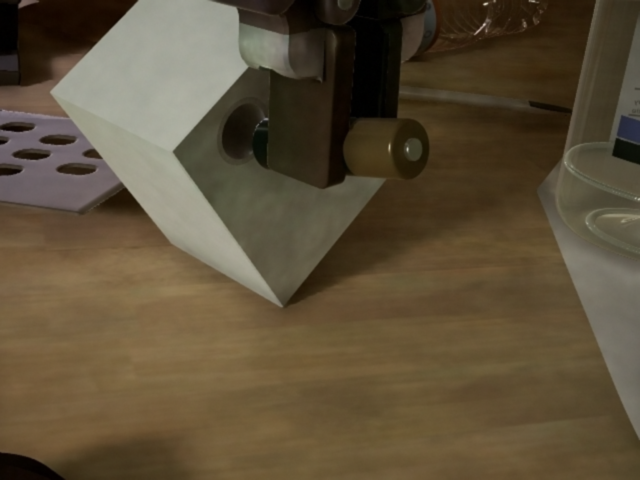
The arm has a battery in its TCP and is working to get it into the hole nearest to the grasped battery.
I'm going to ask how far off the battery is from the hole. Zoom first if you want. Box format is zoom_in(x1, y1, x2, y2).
zoom_in(190, 30, 420, 260)
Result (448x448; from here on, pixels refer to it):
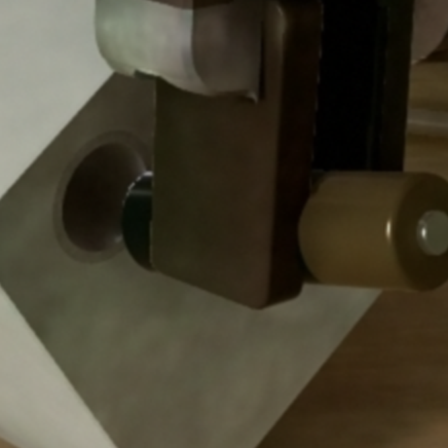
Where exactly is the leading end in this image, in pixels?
[155, 220]
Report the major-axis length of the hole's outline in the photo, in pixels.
114 px
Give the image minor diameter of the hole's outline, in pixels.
78 px
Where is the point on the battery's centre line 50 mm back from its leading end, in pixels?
[436, 233]
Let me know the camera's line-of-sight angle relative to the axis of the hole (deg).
47 deg
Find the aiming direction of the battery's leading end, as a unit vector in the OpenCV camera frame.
[-0.70, -0.10, 0.71]
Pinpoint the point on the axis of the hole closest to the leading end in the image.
[154, 219]
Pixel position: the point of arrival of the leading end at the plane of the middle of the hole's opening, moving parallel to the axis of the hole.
[106, 198]
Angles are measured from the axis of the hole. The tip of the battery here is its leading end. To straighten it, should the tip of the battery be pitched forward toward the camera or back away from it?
The tip should be pitched forward toward the camera.
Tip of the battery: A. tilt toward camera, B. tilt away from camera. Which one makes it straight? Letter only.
A
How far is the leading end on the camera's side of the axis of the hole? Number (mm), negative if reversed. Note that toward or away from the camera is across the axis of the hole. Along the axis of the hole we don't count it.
-0.3
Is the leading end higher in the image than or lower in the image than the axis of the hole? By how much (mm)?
Lower, 0.1 mm
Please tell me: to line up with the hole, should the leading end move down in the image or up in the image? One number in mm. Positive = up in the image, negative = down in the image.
+0.1
